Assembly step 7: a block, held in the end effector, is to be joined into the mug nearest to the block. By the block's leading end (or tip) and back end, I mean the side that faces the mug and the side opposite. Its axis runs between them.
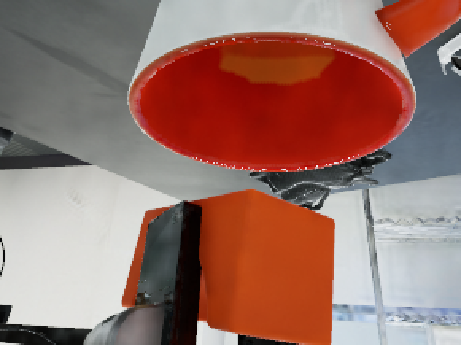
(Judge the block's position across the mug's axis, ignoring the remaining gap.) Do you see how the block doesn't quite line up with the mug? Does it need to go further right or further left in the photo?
It needs to go further right.

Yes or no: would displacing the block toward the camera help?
Yes

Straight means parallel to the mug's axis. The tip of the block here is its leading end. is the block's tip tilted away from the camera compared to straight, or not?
no

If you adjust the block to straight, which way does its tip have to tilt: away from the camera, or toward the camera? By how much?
Away from the camera, 3 degrees

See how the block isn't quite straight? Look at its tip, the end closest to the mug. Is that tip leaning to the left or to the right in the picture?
Right

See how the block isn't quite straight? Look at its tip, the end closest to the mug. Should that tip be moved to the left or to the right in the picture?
Left
